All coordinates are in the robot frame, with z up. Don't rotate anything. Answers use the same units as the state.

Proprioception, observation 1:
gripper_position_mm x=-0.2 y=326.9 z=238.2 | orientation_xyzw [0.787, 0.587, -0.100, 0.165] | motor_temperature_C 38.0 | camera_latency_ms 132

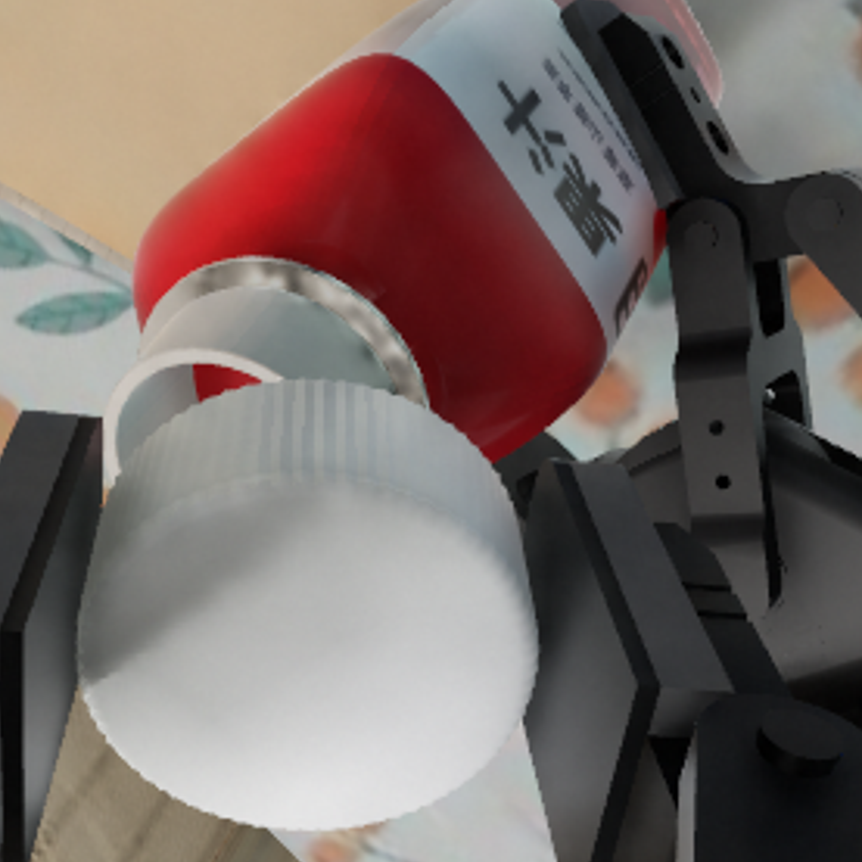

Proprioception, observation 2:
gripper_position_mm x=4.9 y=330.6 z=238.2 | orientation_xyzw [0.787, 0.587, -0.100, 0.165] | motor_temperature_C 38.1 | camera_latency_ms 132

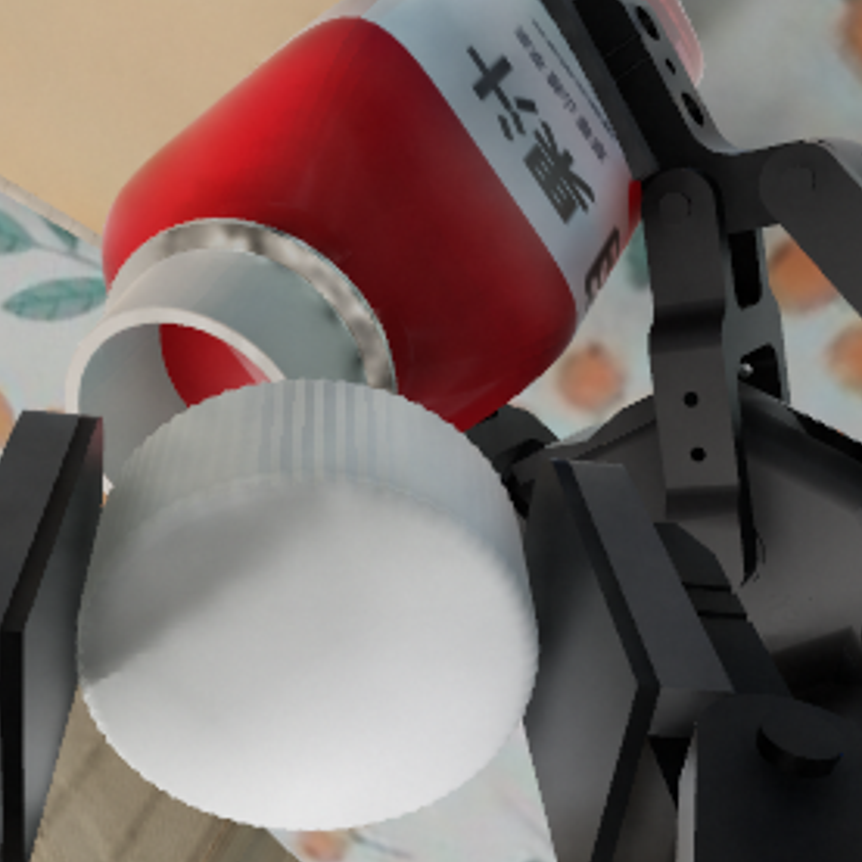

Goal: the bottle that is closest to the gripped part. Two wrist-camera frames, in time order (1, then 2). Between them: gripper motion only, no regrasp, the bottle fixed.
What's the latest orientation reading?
[0.787, 0.587, -0.100, 0.165]
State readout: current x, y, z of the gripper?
x=4.9 y=330.6 z=238.2
